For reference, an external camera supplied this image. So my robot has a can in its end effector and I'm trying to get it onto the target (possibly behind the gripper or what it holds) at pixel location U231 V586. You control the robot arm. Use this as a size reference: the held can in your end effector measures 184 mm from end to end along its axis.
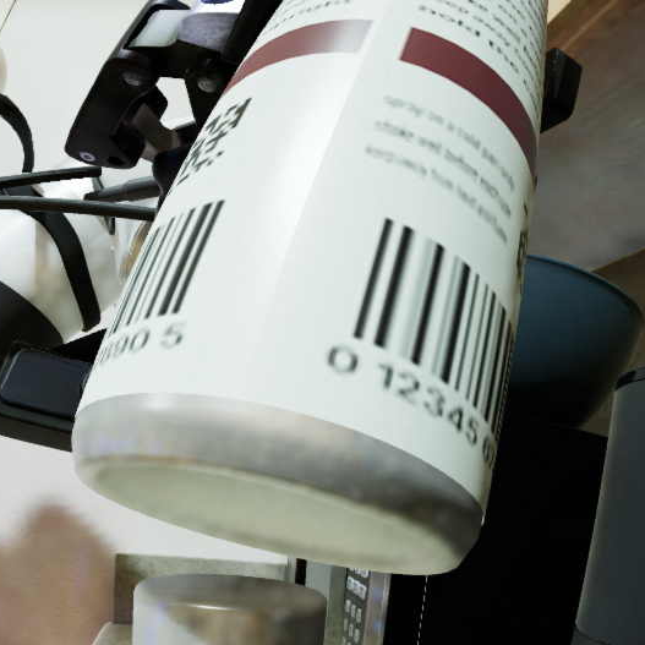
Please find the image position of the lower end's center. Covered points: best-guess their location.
[264, 527]
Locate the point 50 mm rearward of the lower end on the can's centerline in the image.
[351, 220]
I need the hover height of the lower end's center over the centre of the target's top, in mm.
8.5 mm
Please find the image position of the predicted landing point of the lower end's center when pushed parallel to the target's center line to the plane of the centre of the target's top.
[258, 593]
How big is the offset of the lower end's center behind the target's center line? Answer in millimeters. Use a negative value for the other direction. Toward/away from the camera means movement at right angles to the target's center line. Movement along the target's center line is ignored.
-3.5
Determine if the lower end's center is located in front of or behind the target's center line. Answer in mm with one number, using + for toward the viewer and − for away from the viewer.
3.5
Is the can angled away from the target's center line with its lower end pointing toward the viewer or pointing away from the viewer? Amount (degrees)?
Toward, 12.2°
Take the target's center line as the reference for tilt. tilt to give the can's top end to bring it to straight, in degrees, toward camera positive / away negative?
+12.2°
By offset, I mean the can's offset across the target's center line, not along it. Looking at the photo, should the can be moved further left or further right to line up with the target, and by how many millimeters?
Further left, 3.6 mm
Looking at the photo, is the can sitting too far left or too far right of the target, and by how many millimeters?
Too far right, 3.6 mm
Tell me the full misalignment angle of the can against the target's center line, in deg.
15.1°
